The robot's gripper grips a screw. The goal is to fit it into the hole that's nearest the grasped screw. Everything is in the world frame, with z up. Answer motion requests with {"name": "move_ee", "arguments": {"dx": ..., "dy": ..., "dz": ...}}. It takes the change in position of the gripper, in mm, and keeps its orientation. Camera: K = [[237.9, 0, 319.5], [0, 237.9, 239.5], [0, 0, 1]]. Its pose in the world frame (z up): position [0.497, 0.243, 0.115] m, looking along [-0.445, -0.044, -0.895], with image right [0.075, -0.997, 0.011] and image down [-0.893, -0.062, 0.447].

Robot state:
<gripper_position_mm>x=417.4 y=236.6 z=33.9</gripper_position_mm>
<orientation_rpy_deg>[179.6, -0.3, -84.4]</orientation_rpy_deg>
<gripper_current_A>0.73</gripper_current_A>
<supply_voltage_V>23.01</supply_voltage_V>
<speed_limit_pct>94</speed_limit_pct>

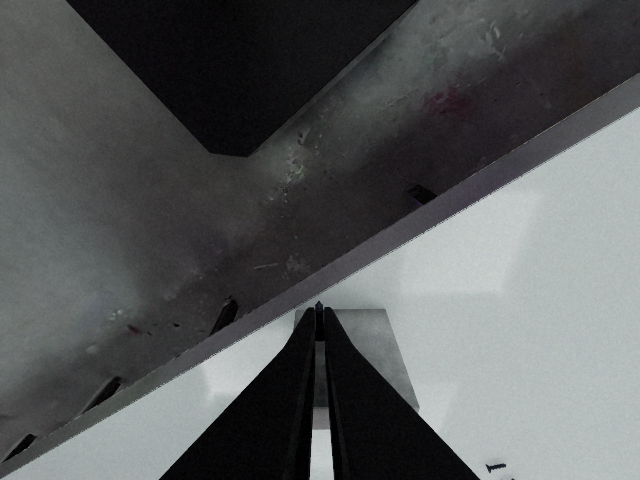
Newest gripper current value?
0.73 A
